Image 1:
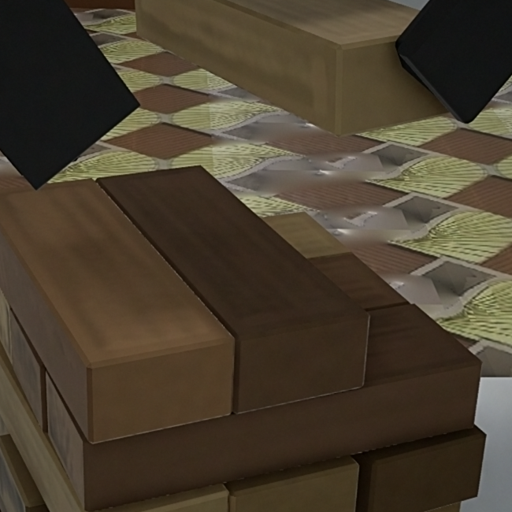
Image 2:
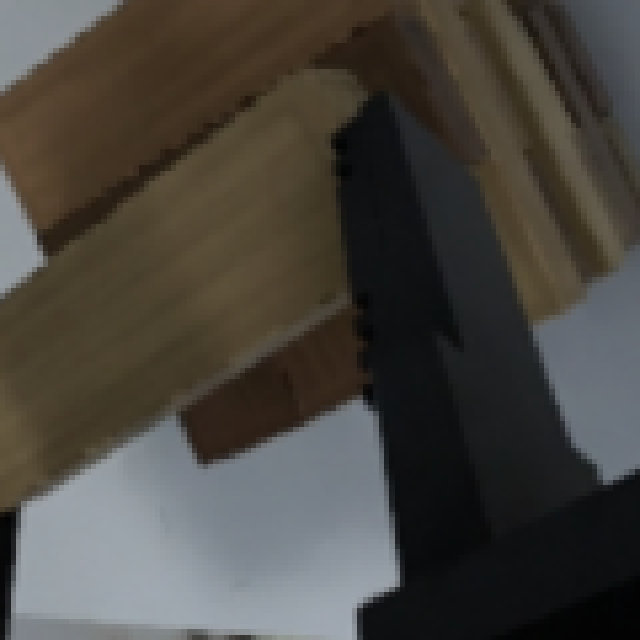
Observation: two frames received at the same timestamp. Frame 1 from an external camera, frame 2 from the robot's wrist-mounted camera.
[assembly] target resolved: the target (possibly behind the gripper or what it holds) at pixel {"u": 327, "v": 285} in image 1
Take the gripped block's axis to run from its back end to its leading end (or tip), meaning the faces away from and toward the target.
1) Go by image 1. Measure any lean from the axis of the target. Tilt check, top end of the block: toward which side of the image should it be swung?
Right
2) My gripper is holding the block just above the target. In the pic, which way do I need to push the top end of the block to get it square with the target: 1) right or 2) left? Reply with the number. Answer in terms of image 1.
1
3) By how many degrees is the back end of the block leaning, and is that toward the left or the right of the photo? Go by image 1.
3°, toward the left.
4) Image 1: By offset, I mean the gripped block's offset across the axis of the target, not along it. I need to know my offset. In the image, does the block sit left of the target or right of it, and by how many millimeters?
Left of it, 10.0 mm
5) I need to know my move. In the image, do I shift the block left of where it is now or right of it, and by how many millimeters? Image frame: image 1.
Right of it, 10.0 mm
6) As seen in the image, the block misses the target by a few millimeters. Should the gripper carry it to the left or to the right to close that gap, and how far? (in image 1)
To the right, 10.0 mm
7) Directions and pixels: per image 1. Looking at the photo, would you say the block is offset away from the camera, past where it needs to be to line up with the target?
No
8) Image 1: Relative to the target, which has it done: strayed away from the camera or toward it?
toward
